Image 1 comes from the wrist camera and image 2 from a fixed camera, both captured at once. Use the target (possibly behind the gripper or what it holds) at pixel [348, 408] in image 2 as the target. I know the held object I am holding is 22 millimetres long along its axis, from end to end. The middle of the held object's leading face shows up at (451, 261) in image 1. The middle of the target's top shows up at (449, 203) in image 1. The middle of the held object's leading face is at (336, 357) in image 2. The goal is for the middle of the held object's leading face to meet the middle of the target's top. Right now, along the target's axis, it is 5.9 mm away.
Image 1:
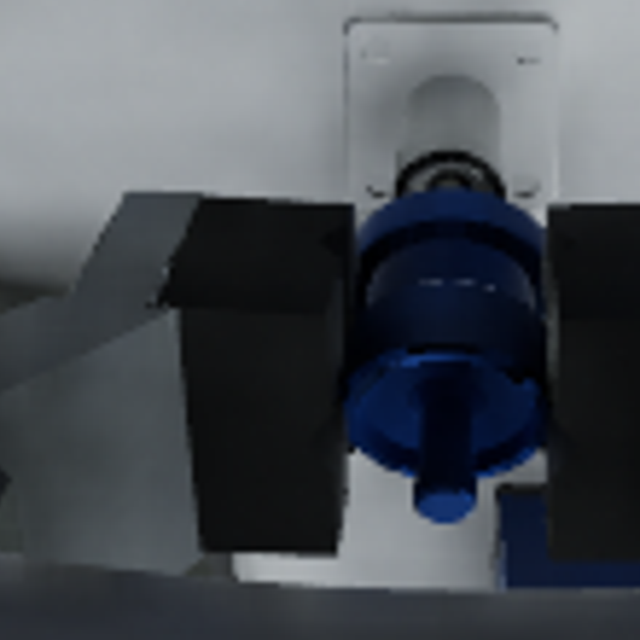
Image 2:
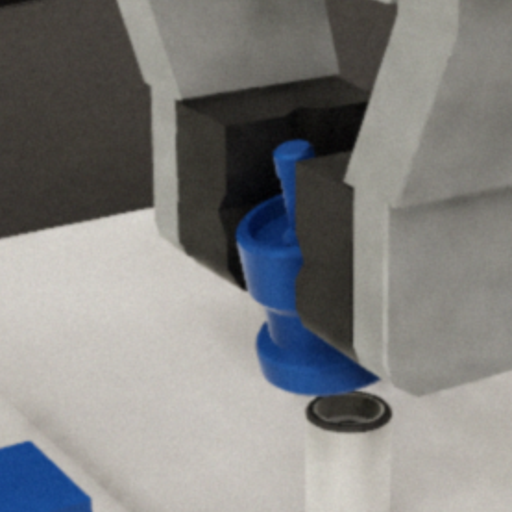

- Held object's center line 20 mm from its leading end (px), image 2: (296, 170)
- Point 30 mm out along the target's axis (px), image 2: (351, 111)
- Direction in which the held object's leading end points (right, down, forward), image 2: [0.19, 0.89, 0.42]
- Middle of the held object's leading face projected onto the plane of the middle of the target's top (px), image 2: (335, 413)
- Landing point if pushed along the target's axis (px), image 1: (452, 223)
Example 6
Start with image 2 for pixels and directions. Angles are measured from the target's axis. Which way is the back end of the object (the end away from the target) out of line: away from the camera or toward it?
Toward it
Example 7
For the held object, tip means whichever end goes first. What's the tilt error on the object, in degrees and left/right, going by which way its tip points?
11° right
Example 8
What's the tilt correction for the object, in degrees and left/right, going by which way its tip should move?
11° left
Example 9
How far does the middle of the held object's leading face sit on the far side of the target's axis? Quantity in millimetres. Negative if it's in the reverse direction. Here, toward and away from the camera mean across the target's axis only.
-1.1
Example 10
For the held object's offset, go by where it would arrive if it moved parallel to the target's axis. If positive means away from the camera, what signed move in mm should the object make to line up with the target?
+1.1 mm
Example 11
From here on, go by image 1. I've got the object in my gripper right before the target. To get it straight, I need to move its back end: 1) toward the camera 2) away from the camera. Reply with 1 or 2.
1
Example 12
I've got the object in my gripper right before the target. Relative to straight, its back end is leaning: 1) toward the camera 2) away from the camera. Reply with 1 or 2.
2
